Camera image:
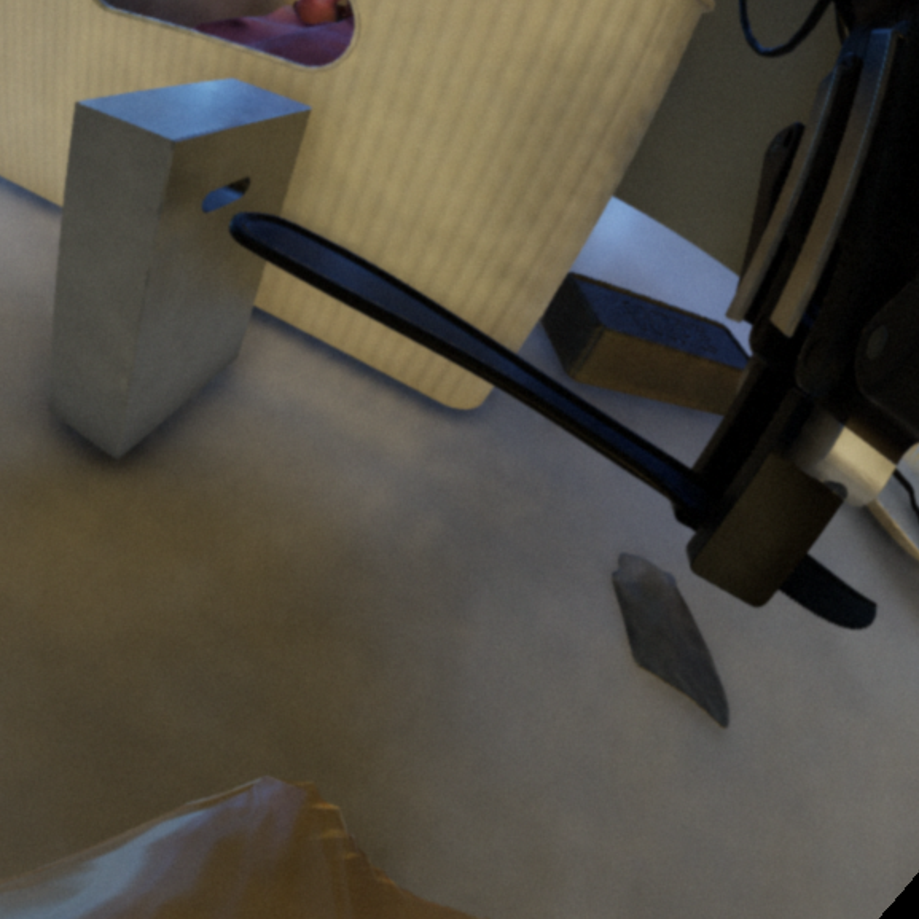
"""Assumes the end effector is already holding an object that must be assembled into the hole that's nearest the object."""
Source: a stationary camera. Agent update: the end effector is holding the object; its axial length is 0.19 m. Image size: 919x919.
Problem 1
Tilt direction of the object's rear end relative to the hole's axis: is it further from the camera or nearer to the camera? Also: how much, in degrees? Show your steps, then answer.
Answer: If it were straight, the object would be seen about 67° from end-on
It's seen about 65° from end-on
Its rear end leans 67 - 65 = 2° nearer to the camera, so its leading end points further from the camera
Answer: Nearer, 2°
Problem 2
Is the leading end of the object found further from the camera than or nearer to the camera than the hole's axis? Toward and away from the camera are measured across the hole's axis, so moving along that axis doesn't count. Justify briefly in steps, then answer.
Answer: Leading end at (236, 217), hole at (227, 195)
Gap along the axis ≈ 7.1 mm
Pushed straight in, it lands at (210, 205)
Its miss has a component of 10.3 px nearer to the camera
Scale that way ≈ 1.81 px/mm
Offset = 10.3 / 1.81 = 5.7 mm
Answer: Nearer
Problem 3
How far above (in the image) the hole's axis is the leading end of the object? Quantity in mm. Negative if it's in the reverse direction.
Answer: -3.8
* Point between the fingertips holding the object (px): (712, 554)
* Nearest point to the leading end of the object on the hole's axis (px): (252, 206)
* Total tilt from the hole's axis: 4°
